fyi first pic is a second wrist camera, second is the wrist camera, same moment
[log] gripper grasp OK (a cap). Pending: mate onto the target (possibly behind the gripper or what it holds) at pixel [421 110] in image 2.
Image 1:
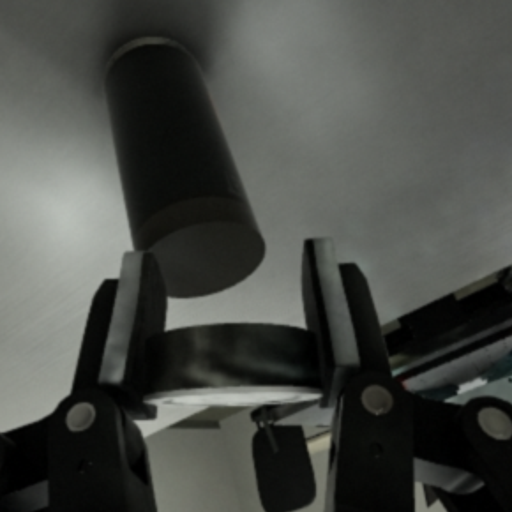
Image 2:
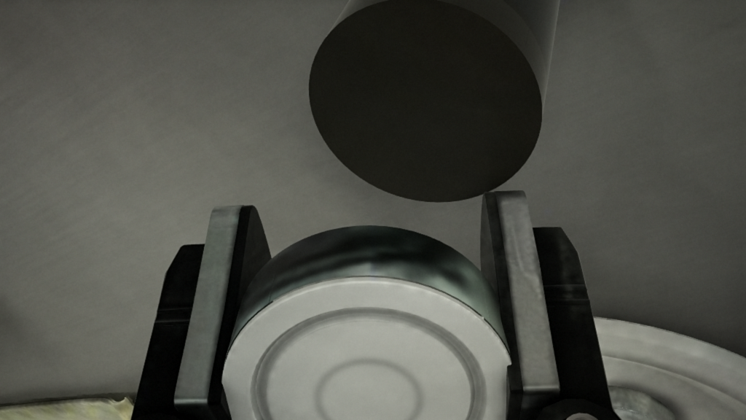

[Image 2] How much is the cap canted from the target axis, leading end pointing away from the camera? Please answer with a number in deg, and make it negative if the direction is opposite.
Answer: 14

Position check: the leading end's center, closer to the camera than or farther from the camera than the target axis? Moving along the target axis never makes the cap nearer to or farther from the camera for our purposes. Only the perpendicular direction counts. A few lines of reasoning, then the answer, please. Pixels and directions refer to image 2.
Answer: Image 2: leading end at [370, 339], target at [421, 110]
Image 1: leading end at [232, 344], target at [203, 264]
Let g be the gap along the axis, d the offset away from image 2's camera, and s the offset to the right in image 2
s ≈ 4.5 mm
In image 2 it looks 34.7 mm out along the axis: 0.57 g + 0.82 d - 0.03 s = 34.7
In image 1 it looks 19.7 mm out along the axis: 0.84 g - 0.51 d - 0.17 s = 19.7
Solving: g = 35.3 mm, d = 18.0 mm
Answer: farther

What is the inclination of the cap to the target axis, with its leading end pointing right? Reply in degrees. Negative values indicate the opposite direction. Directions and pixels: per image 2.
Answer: -10
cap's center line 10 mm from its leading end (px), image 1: [233, 387]
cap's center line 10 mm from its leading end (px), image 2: [369, 386]
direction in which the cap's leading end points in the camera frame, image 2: [0.02, -0.51, 0.86]
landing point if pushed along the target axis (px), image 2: [418, 194]
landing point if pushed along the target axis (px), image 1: [198, 227]
